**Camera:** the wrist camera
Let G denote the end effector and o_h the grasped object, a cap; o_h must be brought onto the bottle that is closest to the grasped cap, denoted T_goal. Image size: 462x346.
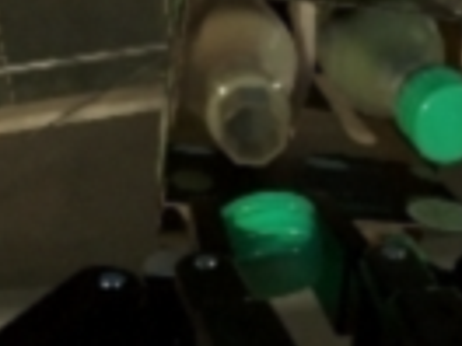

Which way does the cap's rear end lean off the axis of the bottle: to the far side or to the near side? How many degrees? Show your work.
If it were straight, the cap would be seen about 32° from end-on
It's seen about 59° from end-on
Its rear end leans 59 - 32 = 27° to the far side, so its leading end points to the near side
So: Far side, 27°
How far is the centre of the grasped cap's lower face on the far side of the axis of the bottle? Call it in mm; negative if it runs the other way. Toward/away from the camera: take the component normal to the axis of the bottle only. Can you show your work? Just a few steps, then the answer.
Leading end at (264, 219), bottle at (253, 134)
Gap along the axis ≈ 28.4 mm
Pushed straight on, it lands at (253, 168)
Its miss has a component of 33.8 px to the far side
Scale that way ≈ 3.12 px/mm
Offset = 33.8 / 3.12 = 10.8 mm
So: 10.8
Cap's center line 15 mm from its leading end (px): (271, 271)
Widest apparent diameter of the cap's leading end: 102 px
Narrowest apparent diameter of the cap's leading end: 53 px
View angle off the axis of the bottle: 24°
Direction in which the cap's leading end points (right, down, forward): [0.00, -0.77, 0.64]
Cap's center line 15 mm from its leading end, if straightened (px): (272, 252)
